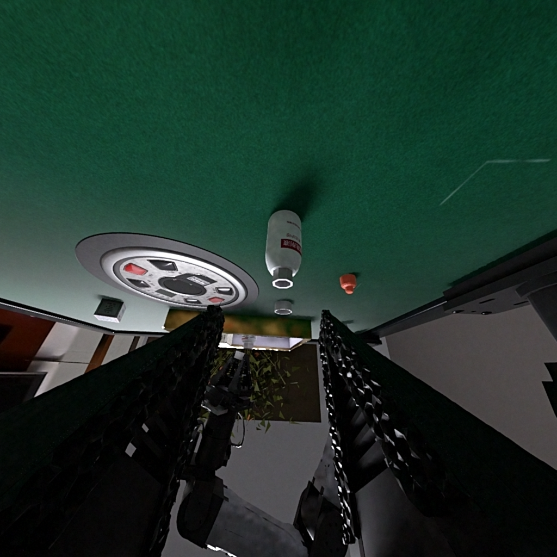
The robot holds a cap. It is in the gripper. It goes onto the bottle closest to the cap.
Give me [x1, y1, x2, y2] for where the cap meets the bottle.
[190, 300, 290, 400]
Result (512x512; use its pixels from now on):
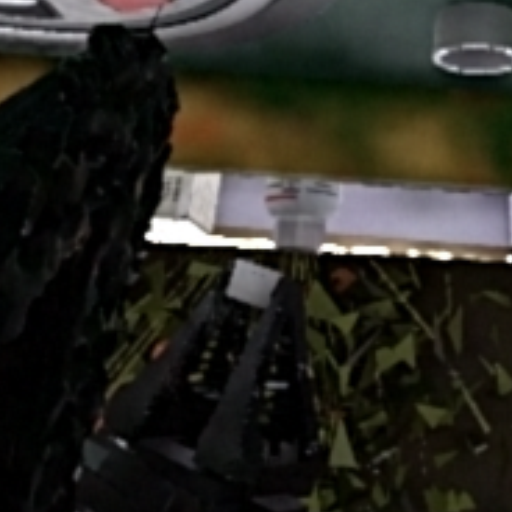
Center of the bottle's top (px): (297, 249)
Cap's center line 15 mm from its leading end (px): (256, 303)
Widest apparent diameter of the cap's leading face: 64 px
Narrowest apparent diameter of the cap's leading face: 1 px
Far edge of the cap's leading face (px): (269, 270)
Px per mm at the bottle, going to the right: 2.2
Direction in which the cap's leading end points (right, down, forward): [0.29, -0.86, 0.43]
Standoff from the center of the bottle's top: 8.7 mm
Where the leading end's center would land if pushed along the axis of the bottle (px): (270, 250)
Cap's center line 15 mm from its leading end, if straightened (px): (264, 305)
